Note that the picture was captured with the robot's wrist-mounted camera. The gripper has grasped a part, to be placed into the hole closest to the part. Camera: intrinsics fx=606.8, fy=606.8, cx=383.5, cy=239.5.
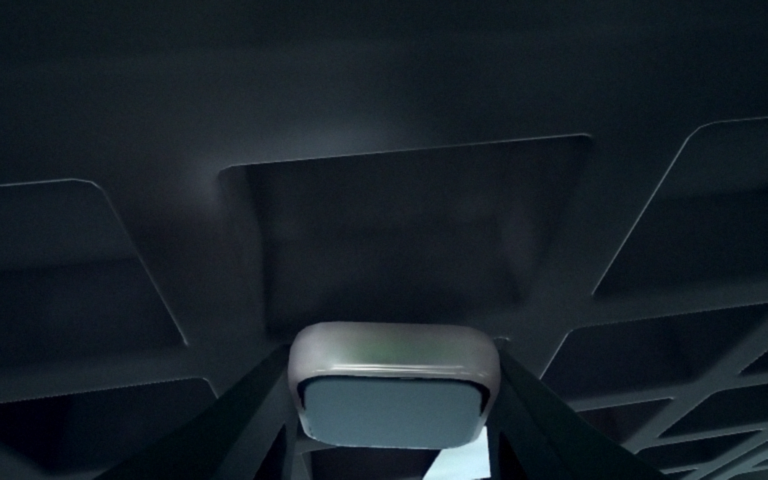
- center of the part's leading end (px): (393, 361)
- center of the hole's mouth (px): (403, 255)
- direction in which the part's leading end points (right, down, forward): [0.03, -0.83, 0.56]
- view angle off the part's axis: 67.0°
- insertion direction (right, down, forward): [-0.15, -0.81, 0.56]
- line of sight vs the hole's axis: 57.7°
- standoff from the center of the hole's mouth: 14.9 mm
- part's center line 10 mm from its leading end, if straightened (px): (401, 411)
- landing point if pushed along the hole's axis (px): (382, 296)
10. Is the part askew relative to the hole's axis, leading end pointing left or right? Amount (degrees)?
10.4° right
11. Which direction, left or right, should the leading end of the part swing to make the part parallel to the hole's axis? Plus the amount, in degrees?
10.4° left
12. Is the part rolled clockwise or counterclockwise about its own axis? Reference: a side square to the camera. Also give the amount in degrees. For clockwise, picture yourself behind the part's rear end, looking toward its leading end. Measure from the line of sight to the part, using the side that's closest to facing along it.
0.5° clockwise
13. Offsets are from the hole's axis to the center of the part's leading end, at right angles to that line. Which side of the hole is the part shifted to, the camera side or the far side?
The far side, 14.3 mm.
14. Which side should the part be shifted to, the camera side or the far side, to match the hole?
The camera side, 14.3 mm.
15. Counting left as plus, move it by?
-5.8 mm
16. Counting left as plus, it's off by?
5.8 mm
